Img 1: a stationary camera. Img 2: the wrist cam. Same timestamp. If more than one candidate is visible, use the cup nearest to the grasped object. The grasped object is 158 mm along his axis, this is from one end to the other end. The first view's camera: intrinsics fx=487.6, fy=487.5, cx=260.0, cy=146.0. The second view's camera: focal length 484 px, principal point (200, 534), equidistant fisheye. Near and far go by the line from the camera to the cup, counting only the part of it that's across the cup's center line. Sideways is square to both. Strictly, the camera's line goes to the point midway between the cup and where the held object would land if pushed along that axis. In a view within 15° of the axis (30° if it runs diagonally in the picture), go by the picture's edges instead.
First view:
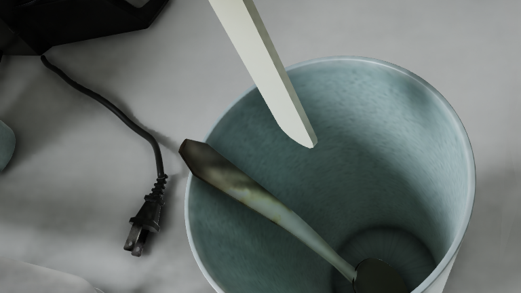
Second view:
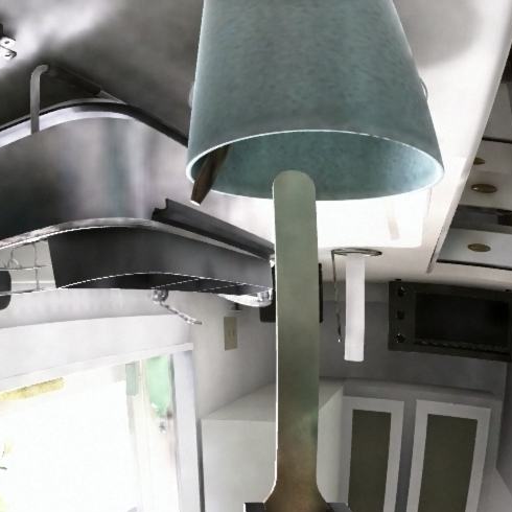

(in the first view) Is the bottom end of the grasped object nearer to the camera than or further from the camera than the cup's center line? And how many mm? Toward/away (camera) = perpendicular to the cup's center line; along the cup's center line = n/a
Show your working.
The first view: leading end at (302, 141), cup at (314, 176)
The second view: leading end at (292, 171), cup at (315, 173)
Let g be the gap along the axis, d the offset away from the first view's camera, and s the offset to the right in the first view
s ≈ 2.7 mm
In the first view it looks 11.0 mm out along the axis: 0.49 g + 0.87 d - 0.02 s = 11.0
In the second view it looks -0.8 mm out along the axis: 0.96 g - 0.18 d - 0.23 s = -0.8
Solving: g = 2.0 mm, d = 11.6 mm
=> Further, 11.6 mm

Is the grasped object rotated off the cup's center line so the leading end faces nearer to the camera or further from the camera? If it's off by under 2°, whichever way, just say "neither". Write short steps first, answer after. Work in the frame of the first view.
Leading end at (302, 141)
50 mm back along its center line: (244, 28)
If it were straight, that would be at (238, 40)
The difference has a component of 7.2 px further from the camera
At about 3.0 px/mm, that's 7.2 / 3.0 = 2.4 mm
Its back end leans asin(2.4 / 50) = 3° that way, so its leading end points nearer to the camera
=> Nearer

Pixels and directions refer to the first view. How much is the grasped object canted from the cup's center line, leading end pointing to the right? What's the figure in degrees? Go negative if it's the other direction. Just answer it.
-3
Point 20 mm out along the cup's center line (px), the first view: (294, 145)
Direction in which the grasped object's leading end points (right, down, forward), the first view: [0.34, 0.52, 0.79]
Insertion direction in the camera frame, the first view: [0.36, 0.46, 0.81]
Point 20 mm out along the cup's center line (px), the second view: (318, 225)
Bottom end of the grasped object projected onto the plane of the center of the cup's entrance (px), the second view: (292, 166)
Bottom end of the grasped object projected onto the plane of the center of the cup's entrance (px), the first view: (304, 144)
